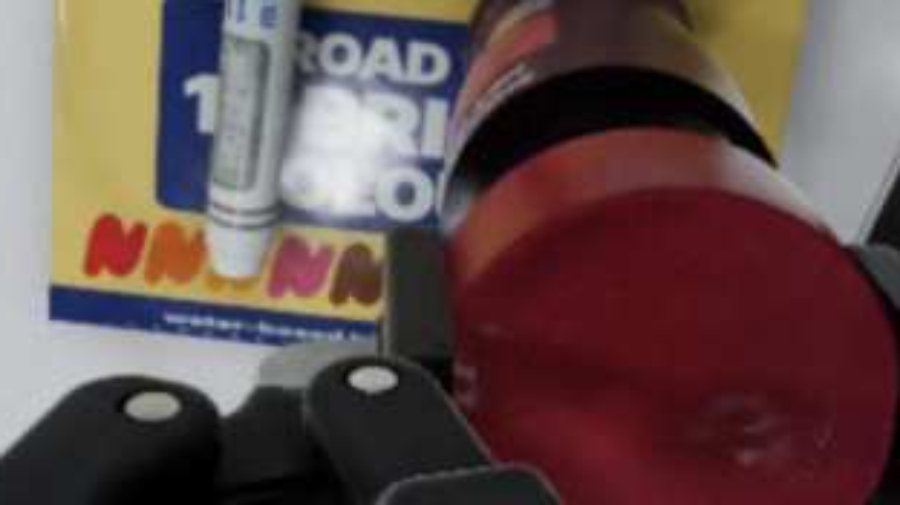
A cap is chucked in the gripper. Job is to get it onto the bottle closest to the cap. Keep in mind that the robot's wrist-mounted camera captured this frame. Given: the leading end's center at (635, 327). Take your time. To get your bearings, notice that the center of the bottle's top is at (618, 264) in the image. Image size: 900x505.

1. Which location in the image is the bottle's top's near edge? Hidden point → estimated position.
(590, 119)

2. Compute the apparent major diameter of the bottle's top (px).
312

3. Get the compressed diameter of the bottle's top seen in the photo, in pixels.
280

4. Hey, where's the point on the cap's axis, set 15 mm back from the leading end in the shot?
(657, 389)

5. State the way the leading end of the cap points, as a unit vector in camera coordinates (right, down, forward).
[0.03, -0.27, 0.96]

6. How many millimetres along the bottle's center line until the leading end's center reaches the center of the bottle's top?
25.1 mm

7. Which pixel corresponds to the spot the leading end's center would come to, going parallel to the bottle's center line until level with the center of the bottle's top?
(618, 241)

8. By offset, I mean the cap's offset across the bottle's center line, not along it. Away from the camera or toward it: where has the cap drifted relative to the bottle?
Toward it

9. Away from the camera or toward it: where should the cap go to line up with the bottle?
Away from it

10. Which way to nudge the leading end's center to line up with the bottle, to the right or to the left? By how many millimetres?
0.6 mm left

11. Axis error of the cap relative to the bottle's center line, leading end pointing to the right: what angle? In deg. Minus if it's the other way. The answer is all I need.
-3.7

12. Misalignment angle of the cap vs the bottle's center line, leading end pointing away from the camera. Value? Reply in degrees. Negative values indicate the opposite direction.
+0.6

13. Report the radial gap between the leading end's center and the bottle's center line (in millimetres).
3.3
